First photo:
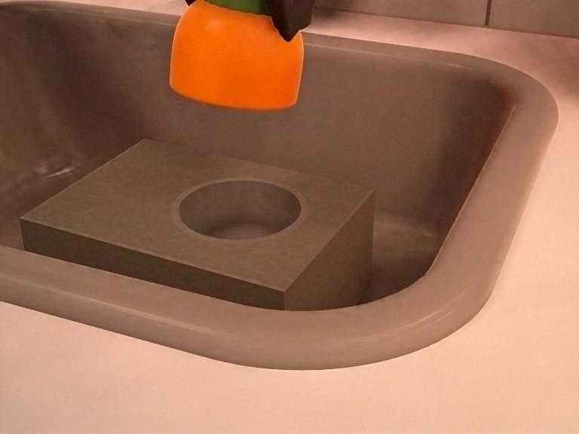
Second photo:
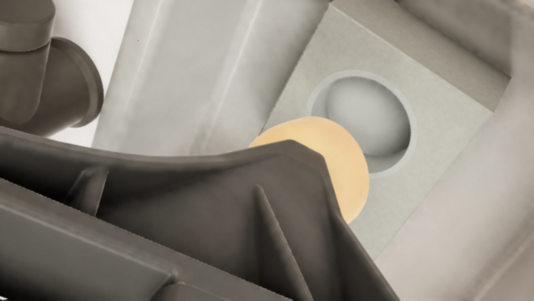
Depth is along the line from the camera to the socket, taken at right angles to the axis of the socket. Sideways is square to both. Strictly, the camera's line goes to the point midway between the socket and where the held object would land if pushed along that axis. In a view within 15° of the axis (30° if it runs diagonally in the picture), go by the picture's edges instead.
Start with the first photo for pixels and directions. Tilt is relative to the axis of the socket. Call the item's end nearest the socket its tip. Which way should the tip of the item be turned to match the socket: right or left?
Right

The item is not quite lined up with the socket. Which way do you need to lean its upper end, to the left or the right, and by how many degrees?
To the left, 9°

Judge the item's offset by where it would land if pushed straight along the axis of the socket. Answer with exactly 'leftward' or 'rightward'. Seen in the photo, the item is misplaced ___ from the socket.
leftward

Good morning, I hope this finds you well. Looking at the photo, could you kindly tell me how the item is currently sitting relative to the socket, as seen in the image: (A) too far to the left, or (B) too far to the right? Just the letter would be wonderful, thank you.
A

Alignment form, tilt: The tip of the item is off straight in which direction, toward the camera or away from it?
The tip is off straight by 6° toward the camera.

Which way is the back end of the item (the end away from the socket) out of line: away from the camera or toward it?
Away from the camera

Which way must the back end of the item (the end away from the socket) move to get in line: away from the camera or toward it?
Toward it
